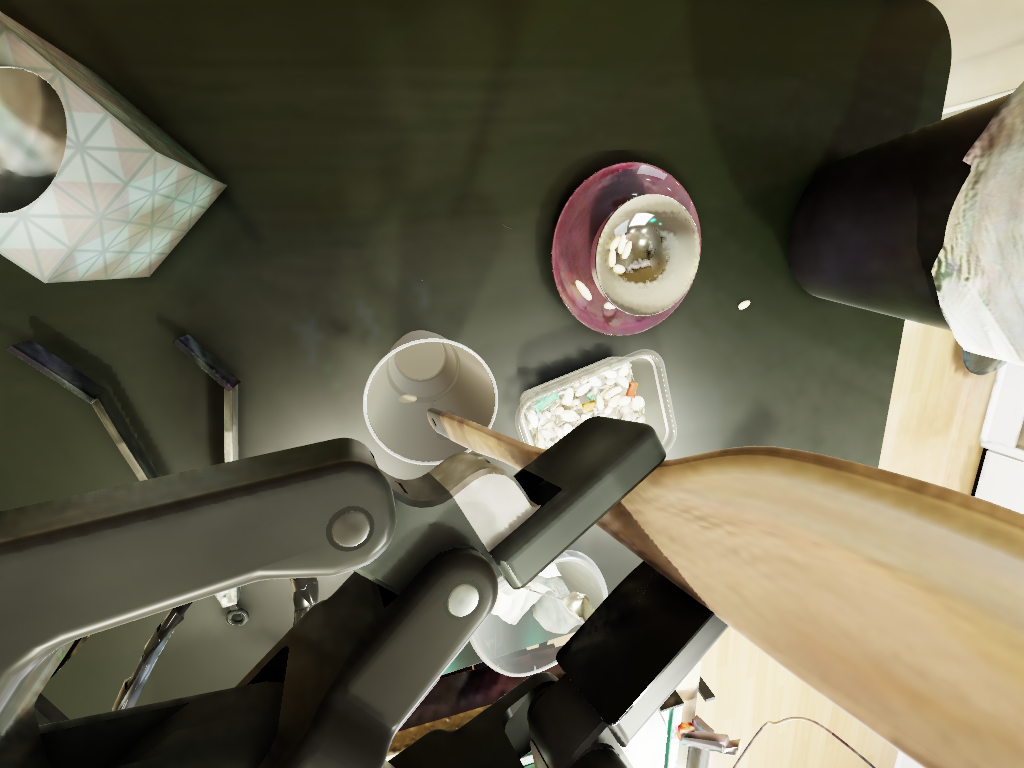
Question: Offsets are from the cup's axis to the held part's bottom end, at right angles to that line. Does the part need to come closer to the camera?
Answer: Yes.
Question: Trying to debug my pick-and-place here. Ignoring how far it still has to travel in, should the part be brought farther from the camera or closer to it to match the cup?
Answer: Closer
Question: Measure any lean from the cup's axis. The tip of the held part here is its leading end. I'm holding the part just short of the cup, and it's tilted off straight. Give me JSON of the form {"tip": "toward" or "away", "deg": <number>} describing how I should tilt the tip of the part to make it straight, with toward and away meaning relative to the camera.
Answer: {"tip": "toward", "deg": 12}
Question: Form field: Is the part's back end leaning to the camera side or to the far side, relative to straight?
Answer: The back end leans 12° to the camera side.
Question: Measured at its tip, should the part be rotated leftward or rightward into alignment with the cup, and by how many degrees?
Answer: Rightward, 11°
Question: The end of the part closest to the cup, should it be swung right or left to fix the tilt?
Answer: It should be swung right.
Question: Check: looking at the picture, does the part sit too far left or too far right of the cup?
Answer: Too far left
